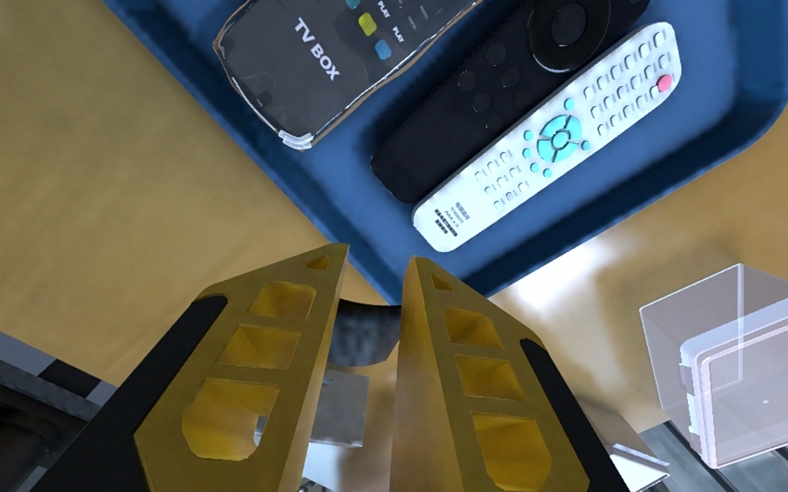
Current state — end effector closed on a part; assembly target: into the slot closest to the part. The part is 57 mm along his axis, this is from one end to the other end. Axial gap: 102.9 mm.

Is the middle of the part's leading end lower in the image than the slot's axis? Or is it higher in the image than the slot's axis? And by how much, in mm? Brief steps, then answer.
Leading end at [347, 359], slot at [310, 380]
Gap along the axis ≈ 102.9 mm
Pushed straight in, it lands at [312, 395]
Its miss has a component of 15.1 px toward the bottom of the picture
Scale that way ≈ 1.49 px/mm
Offset = 15.1 / 1.49 = 10.1 mm
Final answer: 10.1 mm lower
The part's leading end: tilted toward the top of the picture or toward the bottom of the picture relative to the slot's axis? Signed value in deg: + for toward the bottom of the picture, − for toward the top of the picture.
+2
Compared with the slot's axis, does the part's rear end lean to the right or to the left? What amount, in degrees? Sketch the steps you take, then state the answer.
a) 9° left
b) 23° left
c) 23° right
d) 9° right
Leading end at [347, 359]
50 mm back along its center line: [360, 313]
If it were straight, that would be at [383, 320]
The difference has a component of 22.9 px to the left
At about 2.91 px/mm, that's 22.9 / 2.91 = 7.9 mm
Its rear end leans asin(7.9 / 50) = 9° that way, so its leading end points to the right
Final answer: a
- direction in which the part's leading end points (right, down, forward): [-0.19, 0.60, 0.78]
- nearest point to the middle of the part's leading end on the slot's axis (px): [341, 336]
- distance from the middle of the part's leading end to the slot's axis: 10.7 mm
